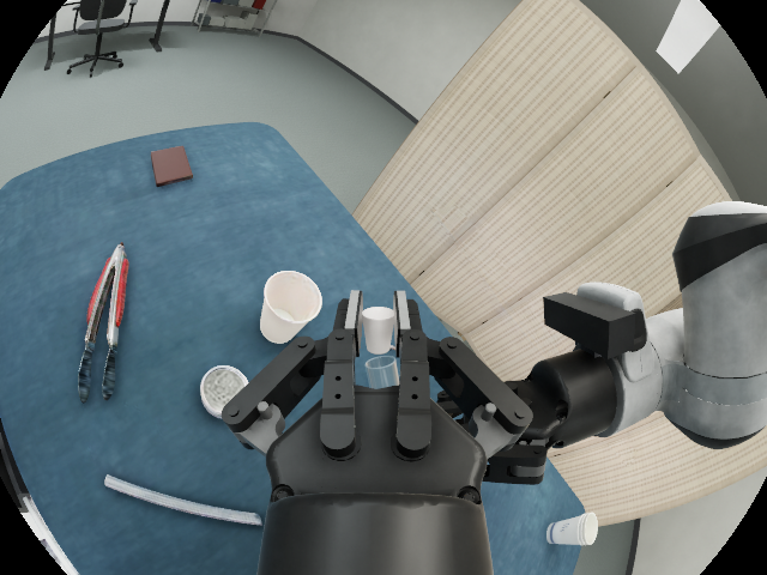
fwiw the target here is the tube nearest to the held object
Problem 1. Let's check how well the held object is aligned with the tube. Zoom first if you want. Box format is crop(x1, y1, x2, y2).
crop(310, 270, 430, 390)
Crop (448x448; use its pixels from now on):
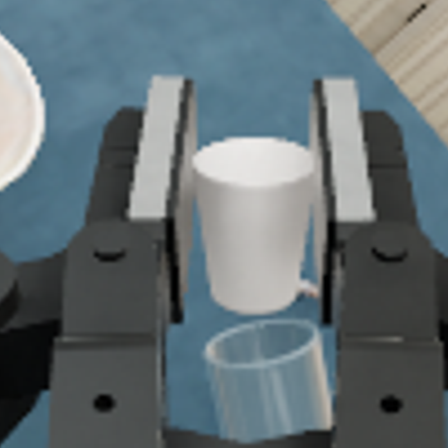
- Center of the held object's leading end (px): (254, 294)
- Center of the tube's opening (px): (260, 339)
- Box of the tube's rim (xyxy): [209, 319, 312, 361]
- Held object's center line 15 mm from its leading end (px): (254, 218)
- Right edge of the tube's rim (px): (312, 330)
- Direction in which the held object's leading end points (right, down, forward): [-0.01, 0.95, 0.30]
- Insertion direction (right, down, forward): [0.17, 0.98, 0.13]
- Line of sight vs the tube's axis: 68.4°
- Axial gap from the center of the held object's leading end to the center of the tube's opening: 8.9 mm
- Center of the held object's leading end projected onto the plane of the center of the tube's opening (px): (263, 339)

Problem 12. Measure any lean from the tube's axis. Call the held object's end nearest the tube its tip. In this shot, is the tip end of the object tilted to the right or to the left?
It's tilted to the left.

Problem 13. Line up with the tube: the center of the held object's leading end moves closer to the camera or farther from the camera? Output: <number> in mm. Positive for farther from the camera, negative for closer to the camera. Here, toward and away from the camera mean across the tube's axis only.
+0.1

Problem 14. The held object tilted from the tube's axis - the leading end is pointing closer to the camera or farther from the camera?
Farther

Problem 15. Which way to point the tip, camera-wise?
Toward the camera.
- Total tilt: 14.4°
